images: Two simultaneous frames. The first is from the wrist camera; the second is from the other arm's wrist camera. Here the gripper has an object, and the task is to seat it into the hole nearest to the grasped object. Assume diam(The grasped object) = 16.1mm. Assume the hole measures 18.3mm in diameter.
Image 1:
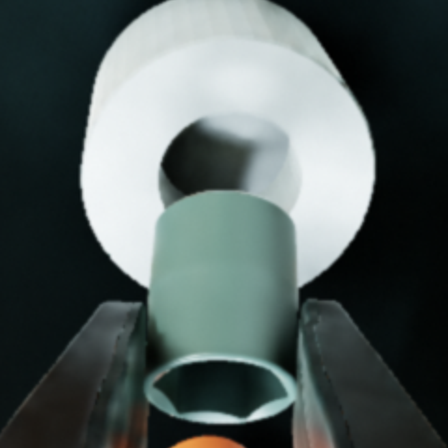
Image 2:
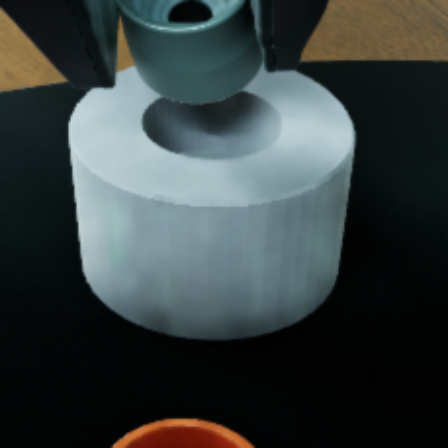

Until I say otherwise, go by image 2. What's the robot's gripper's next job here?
Tilt the object's rear end 6° to the right and 30° further from the camera, pivoting on its leading end. Shift the object 1.7 mm to the right. Then push it straight in.
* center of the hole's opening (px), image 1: (230, 179)
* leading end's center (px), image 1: (225, 228)
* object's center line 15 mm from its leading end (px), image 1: (221, 354)
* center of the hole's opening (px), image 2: (212, 121)
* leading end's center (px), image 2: (199, 53)
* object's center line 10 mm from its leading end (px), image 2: (190, 15)
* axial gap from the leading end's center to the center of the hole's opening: 11.6 mm
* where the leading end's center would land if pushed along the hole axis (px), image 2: (199, 124)
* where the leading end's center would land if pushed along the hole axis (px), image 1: (217, 185)
